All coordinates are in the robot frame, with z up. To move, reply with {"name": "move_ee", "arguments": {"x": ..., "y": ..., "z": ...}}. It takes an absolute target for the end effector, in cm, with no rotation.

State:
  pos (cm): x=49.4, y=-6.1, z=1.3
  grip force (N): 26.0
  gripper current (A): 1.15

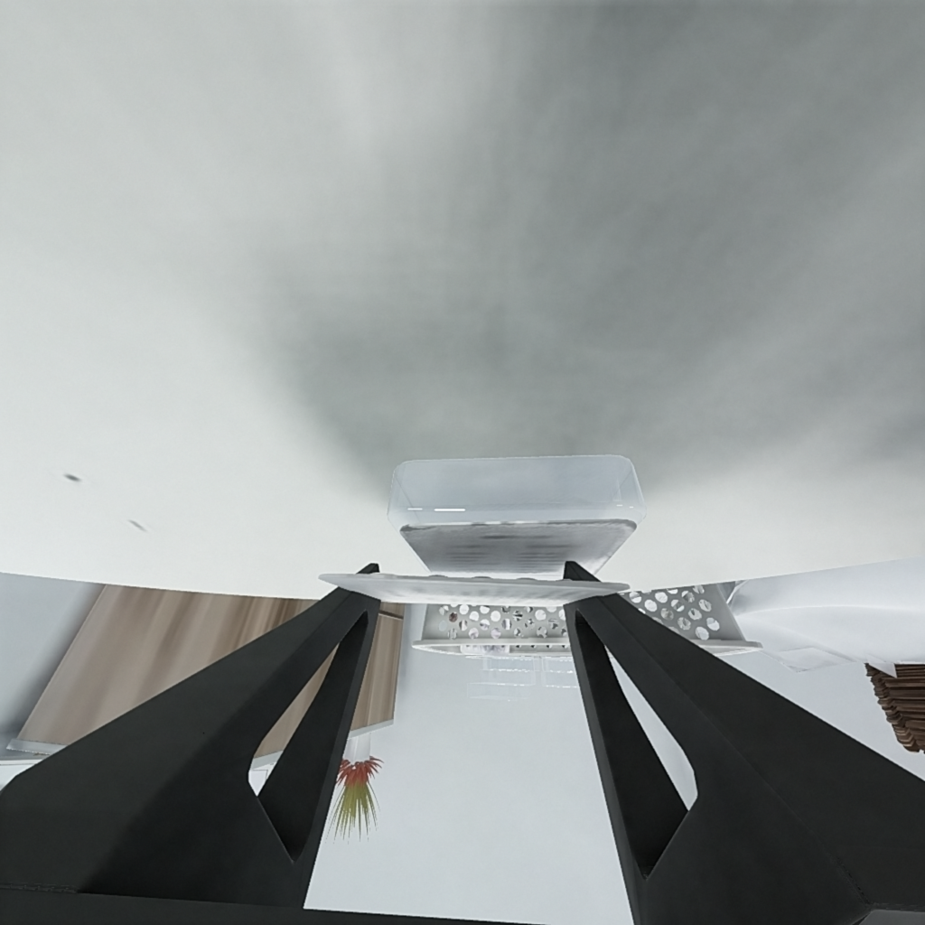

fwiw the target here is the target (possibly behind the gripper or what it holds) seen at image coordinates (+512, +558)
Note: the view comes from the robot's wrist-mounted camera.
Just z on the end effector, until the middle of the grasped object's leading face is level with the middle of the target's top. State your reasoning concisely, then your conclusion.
Now at x=49.4, y=-6.1, z=1.3
Move by x=0.0, y=0.0, z=-1.2
x: 49.4 + 0.0 = 49.4
y: -6.1 + 0.0 = -6.1
z: 1.3 - 1.2 = 0.1
So: {"name": "move_ee", "arguments": {"x": 49.4, "y": -6.1, "z": 0.1}}
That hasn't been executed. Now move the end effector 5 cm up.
{"name": "move_ee", "arguments": {"x": 49.4, "y": -6.1, "z": 6.3}}
